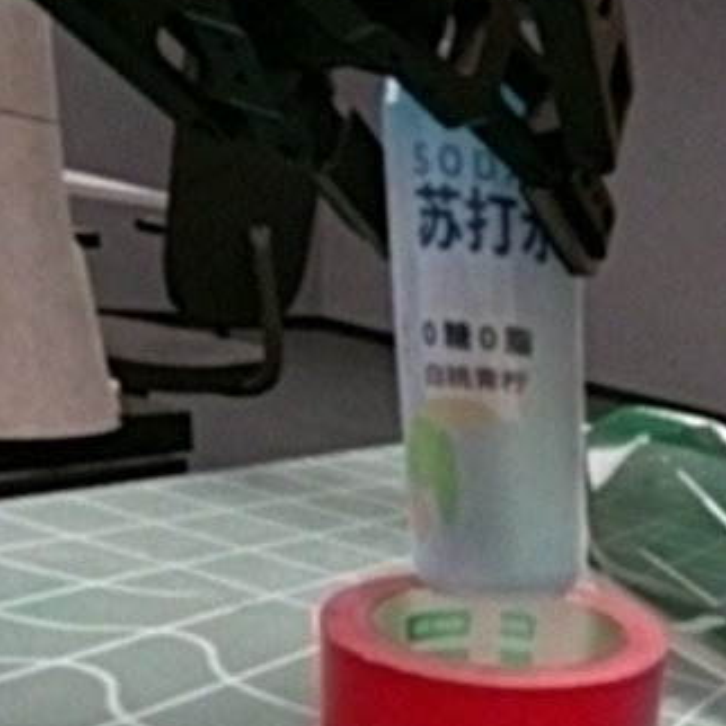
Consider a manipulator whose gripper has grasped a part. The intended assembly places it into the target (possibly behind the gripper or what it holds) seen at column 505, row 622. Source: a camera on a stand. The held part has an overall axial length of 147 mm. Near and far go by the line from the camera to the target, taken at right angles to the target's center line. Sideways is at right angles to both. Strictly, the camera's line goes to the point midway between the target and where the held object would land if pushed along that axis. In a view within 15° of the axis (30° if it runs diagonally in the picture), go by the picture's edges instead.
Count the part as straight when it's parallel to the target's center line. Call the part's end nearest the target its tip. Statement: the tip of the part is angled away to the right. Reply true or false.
true
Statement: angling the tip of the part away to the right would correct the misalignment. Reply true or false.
false
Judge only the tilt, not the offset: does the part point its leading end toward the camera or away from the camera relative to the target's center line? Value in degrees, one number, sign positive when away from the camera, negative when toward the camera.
-9
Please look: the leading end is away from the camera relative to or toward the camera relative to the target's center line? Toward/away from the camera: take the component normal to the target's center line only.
Away
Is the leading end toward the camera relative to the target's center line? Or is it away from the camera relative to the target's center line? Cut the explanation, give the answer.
Away
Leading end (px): [502, 590]
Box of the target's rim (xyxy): [372, 583, 625, 667]
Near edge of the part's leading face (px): [500, 602]
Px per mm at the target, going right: 3.4
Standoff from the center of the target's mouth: 6 mm
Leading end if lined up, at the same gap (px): [506, 603]
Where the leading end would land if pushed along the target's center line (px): [501, 608]
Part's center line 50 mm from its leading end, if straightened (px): [512, 435]
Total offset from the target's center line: 13 mm
